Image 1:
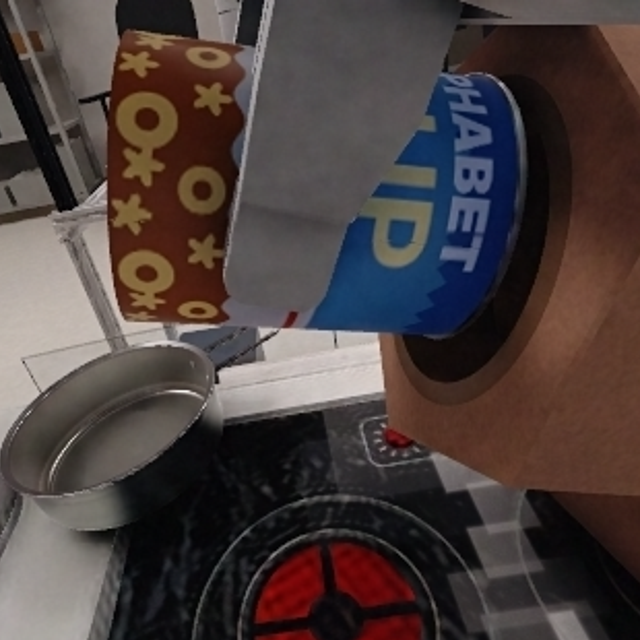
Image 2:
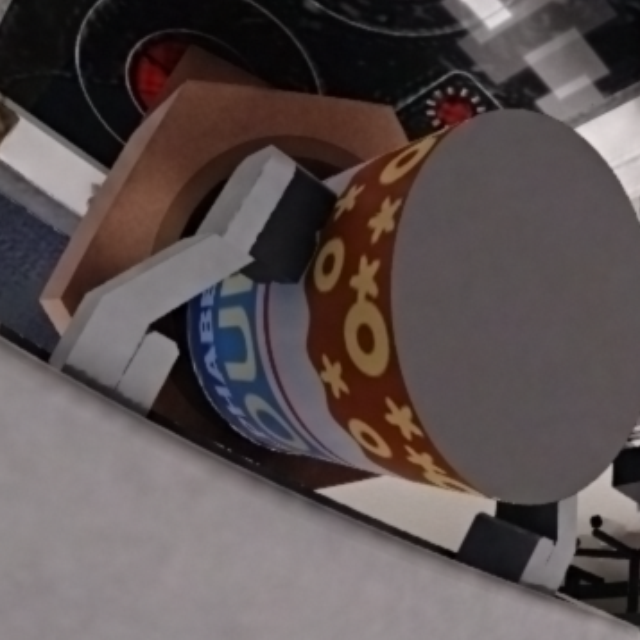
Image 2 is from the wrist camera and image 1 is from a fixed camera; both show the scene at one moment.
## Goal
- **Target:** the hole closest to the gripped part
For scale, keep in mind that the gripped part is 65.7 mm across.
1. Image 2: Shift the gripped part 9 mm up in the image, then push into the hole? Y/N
No. Tilt the gripped part's tail end 4° down in the image, pivoting on its leading end. Then make that move, and push it straight in.
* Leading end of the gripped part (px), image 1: (446, 214)
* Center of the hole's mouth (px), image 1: (453, 248)
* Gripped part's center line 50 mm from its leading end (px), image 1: (257, 197)
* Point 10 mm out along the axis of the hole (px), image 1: (417, 242)
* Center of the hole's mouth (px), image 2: (302, 291)
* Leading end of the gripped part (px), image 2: (309, 325)
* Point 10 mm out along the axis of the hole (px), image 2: (321, 290)
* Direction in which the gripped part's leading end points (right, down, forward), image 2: [-0.56, 0.10, 0.83]
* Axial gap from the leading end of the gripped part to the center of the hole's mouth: 3 mm
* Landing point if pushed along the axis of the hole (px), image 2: (304, 325)
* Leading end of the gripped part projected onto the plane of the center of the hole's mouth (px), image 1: (456, 215)
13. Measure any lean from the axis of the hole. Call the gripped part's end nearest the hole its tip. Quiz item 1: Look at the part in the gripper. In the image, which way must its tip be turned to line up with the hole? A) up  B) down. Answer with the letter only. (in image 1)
B
